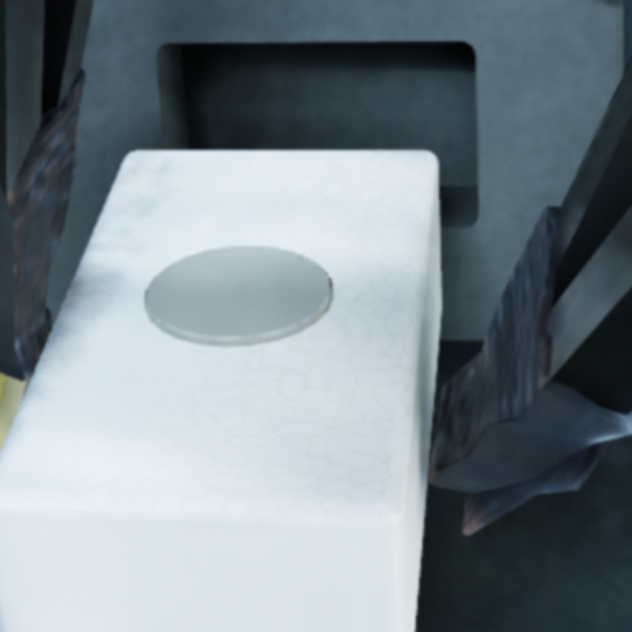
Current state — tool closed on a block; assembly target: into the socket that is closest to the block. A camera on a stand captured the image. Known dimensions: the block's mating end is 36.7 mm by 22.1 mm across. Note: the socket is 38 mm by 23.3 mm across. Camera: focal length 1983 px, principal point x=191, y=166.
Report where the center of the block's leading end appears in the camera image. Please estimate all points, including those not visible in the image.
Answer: x=284, y=230

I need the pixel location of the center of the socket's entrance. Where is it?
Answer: x=317, y=135

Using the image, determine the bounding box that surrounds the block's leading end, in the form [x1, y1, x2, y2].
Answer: [124, 145, 442, 312]

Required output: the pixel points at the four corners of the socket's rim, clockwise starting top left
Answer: x=155, y=43, x=475, y=41, x=479, y=227, x=169, y=224

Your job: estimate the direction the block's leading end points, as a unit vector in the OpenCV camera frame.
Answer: [0.15, -0.44, 0.89]

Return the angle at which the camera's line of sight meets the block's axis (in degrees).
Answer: 29°

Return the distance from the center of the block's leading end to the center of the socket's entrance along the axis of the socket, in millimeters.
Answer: 6.9 mm

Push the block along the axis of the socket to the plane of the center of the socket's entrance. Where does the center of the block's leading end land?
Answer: x=293, y=208

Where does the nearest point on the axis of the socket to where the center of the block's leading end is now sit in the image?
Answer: x=308, y=155

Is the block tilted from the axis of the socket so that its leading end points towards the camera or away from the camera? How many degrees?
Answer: towards, 4°

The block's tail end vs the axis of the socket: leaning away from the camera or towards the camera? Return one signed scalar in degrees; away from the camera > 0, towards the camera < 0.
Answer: 4

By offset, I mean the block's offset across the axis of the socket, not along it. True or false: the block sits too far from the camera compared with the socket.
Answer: True

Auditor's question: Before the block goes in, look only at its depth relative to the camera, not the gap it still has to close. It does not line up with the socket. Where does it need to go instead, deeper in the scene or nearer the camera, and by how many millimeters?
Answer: Nearer the camera, 9.9 mm

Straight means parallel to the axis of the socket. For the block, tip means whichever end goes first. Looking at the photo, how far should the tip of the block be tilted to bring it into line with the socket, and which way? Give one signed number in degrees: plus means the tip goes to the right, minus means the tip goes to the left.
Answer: 4°

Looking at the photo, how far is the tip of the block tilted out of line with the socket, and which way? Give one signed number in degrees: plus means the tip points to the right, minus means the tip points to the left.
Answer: -4°

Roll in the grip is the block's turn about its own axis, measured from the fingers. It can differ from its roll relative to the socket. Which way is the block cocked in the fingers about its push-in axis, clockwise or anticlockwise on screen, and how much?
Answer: anticlockwise, 18°

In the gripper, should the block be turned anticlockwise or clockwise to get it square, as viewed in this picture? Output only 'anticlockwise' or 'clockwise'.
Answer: clockwise
